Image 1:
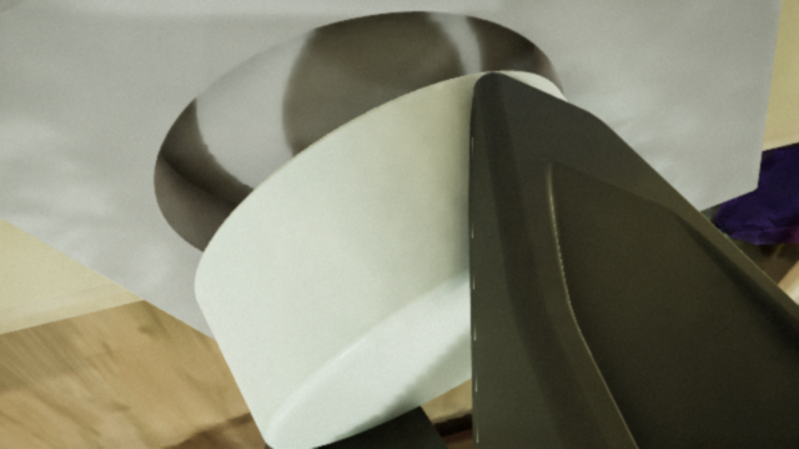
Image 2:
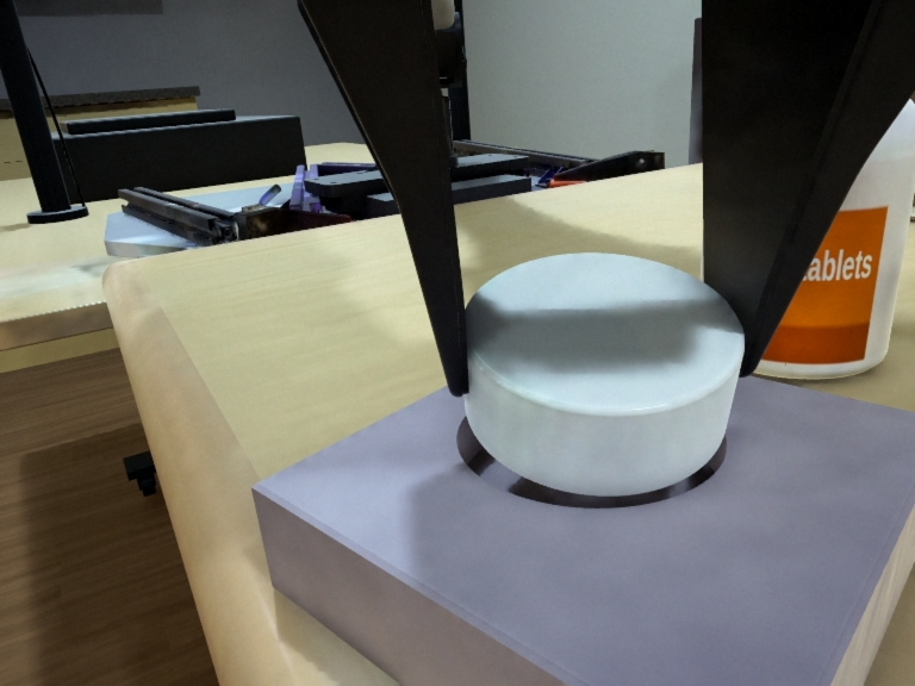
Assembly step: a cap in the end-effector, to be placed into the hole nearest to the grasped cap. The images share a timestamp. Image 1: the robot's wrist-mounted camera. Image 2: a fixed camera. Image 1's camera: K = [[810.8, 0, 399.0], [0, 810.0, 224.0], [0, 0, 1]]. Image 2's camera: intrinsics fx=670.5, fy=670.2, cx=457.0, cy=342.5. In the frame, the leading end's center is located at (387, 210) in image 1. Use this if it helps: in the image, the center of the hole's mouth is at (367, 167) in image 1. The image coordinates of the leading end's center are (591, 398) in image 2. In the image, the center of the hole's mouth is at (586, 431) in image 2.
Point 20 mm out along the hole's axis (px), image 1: (413, 324)
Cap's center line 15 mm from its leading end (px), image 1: (456, 327)
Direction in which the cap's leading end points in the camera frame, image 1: [-0.48, -0.81, 0.35]
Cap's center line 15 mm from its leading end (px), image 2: (597, 328)
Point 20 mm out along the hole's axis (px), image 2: (586, 325)
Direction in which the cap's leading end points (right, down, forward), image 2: [0.05, 0.80, 0.59]
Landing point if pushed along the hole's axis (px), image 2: (591, 431)
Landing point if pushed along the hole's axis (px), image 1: (373, 163)
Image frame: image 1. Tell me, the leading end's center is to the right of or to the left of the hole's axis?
Right
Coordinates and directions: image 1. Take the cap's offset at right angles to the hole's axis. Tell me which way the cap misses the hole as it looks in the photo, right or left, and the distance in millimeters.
Right, 0.7 millimeters
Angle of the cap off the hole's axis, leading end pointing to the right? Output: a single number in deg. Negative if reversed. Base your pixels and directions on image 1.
-13
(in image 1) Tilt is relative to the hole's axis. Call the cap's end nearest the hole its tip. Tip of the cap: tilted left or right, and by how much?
Left by 13°
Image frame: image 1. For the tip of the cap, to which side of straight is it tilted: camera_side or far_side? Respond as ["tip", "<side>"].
["tip", "camera_side"]
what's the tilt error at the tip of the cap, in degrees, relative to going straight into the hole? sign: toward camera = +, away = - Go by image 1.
+9°
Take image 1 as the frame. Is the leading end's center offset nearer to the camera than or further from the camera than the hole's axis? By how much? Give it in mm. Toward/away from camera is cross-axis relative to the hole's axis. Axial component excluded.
Nearer, 0.5 mm
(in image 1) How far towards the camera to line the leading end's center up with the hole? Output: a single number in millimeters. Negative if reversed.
-0.5
